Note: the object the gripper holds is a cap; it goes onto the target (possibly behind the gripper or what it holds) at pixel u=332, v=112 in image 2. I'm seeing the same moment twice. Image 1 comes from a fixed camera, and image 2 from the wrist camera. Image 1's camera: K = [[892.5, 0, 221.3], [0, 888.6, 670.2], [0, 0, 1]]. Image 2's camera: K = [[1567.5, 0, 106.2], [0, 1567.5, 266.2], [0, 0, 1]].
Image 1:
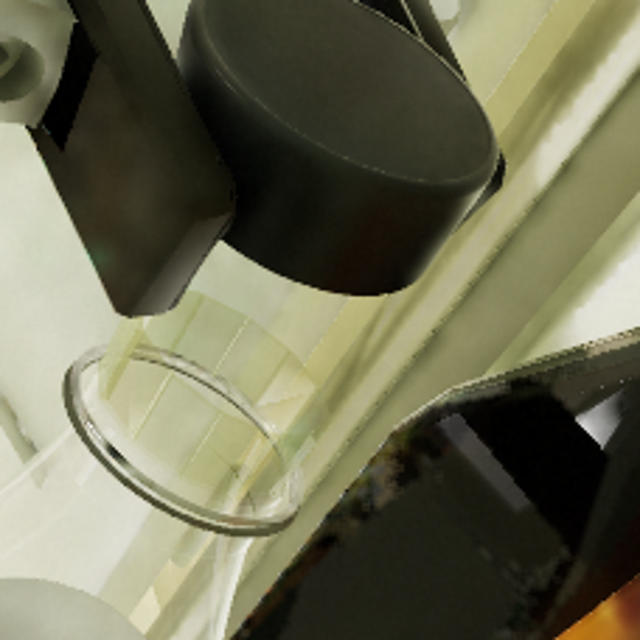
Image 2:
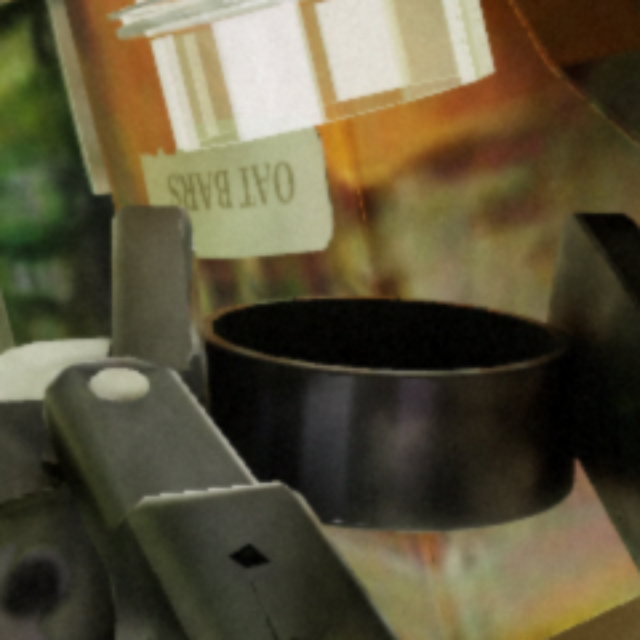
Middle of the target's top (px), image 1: (236, 360)
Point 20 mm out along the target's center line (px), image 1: (314, 235)
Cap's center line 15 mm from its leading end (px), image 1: (354, 76)
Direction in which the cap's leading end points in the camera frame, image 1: [-0.36, 0.47, 0.81]
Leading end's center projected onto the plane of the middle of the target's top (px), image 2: (334, 115)

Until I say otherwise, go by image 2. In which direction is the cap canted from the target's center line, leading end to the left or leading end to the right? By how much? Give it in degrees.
Right, 14°

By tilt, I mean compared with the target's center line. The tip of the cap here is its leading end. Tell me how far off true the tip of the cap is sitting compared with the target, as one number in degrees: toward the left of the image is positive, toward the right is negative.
-14°
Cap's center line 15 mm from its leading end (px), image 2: (377, 468)

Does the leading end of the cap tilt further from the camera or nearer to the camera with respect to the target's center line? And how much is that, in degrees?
Nearer, 2°
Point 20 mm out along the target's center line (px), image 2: (374, 298)
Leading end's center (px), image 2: (381, 327)
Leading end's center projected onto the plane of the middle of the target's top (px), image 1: (214, 336)
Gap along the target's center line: 2.23 cm
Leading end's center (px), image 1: (298, 193)
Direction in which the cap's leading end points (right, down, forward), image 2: [0.00, -0.98, -0.18]

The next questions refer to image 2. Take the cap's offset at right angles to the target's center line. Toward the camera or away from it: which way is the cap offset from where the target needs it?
Toward

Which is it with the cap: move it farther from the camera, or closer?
Move it farther from the camera, 5.1 mm.

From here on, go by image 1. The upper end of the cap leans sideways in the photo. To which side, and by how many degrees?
Left, 5°

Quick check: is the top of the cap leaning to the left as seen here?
Yes.
